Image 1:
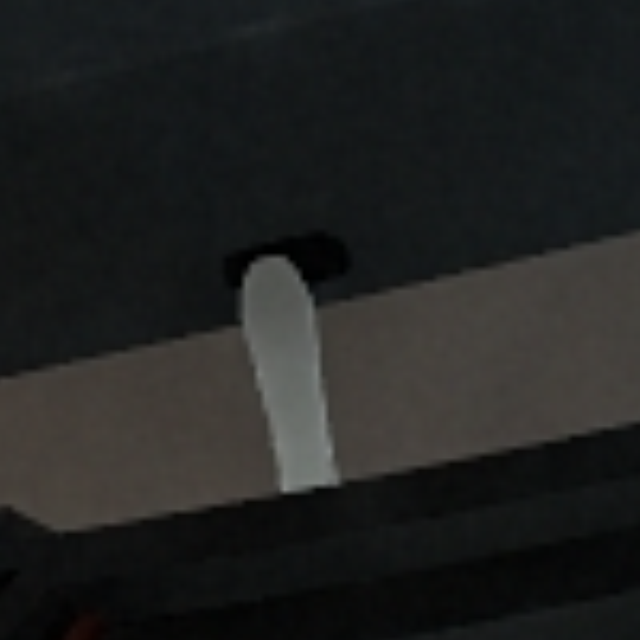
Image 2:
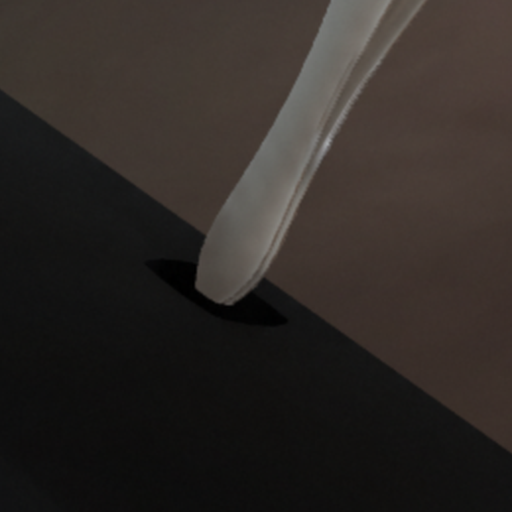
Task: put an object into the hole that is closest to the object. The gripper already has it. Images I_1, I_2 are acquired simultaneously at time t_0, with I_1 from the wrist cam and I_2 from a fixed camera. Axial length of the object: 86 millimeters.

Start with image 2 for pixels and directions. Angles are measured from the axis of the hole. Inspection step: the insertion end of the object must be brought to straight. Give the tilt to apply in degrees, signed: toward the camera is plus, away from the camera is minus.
-5°

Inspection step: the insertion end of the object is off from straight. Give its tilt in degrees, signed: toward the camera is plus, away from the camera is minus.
5°

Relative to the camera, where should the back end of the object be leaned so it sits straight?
Toward the camera

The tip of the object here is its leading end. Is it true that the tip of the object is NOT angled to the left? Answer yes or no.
no

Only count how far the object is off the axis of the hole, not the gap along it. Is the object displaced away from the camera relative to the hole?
No
